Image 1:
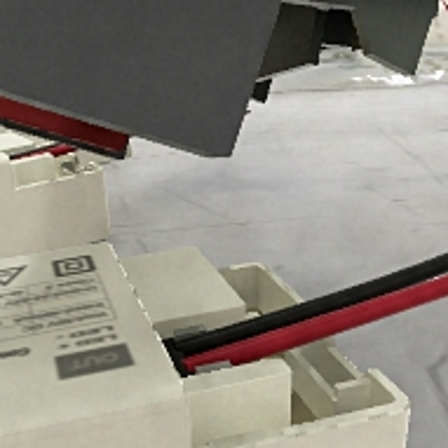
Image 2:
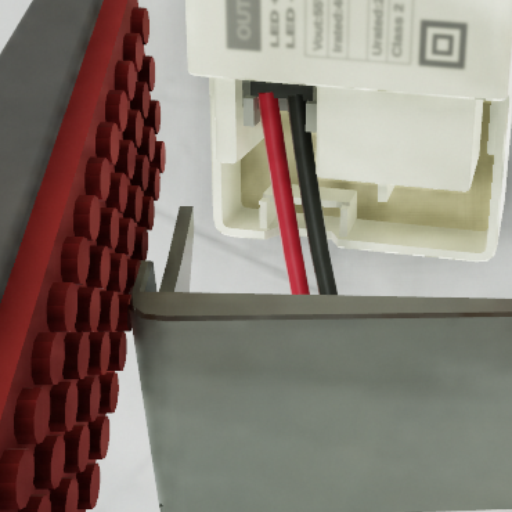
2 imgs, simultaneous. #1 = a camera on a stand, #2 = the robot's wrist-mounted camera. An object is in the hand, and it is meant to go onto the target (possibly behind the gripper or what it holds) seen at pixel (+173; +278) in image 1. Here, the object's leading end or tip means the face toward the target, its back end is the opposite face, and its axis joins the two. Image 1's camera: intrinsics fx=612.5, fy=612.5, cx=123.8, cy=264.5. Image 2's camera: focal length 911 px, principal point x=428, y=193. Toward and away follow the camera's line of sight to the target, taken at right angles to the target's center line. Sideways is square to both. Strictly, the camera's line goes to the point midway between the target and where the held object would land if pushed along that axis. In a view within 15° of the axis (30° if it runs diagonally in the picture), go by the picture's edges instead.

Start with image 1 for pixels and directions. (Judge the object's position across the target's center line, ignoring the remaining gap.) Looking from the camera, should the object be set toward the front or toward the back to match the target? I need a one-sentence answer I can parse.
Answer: It should be set toward the front.
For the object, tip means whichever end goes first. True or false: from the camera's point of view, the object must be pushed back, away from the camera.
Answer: False
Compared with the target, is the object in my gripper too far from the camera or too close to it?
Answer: It's too far from the camera.
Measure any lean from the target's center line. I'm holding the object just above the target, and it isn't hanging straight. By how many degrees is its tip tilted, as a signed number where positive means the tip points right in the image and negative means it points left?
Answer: -6.8°
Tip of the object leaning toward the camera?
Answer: Yes
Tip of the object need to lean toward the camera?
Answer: No
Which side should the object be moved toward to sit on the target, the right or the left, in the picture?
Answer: left
